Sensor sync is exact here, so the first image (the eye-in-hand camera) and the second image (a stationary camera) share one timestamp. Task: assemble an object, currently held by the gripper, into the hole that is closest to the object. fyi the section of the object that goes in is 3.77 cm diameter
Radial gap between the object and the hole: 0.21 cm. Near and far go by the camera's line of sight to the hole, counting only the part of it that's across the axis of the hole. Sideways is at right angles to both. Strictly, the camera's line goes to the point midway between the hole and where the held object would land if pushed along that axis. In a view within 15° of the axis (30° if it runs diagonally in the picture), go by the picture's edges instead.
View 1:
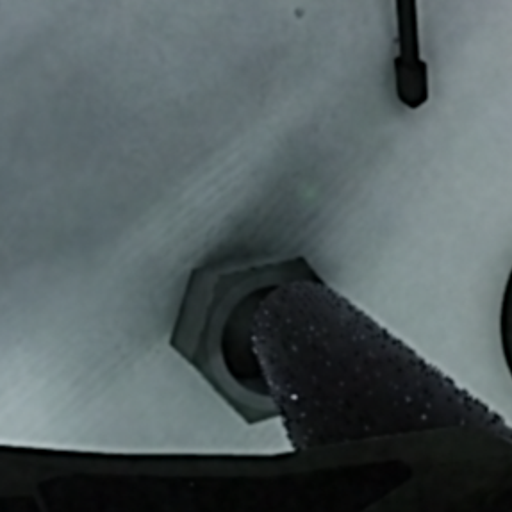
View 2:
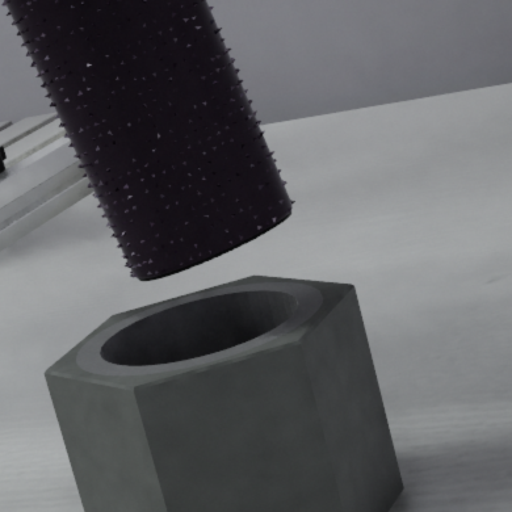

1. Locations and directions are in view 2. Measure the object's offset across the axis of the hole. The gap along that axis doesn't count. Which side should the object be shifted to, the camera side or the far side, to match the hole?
The far side, 1 mm.

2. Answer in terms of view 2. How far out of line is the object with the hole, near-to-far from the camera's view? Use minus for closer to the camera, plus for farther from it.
-1 mm

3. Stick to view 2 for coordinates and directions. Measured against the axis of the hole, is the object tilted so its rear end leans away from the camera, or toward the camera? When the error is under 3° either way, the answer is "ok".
Away

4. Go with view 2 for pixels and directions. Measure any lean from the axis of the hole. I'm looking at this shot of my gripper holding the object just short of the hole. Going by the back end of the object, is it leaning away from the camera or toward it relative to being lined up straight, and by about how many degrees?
Away from the camera, 6.3°

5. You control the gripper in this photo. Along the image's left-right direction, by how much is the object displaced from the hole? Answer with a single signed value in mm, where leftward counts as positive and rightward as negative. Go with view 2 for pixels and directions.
-8 mm

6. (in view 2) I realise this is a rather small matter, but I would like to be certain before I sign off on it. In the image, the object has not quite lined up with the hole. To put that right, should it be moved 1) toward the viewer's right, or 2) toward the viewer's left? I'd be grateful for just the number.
2

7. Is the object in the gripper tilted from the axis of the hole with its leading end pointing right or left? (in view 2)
Right

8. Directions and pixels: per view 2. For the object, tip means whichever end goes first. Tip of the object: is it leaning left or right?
Right.
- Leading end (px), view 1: [301, 329]
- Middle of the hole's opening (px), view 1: [276, 341]
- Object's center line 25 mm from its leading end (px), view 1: [315, 348]
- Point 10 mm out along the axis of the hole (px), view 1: [284, 345]
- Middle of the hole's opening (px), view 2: [198, 326]
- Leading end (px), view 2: [215, 246]
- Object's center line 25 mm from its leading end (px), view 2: [165, 133]
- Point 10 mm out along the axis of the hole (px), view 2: [186, 281]
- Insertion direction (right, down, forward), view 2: [0.26, 0.93, 0.25]
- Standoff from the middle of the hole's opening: 16 mm
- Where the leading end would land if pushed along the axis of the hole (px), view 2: [234, 319]
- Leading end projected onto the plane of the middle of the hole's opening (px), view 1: [286, 323]
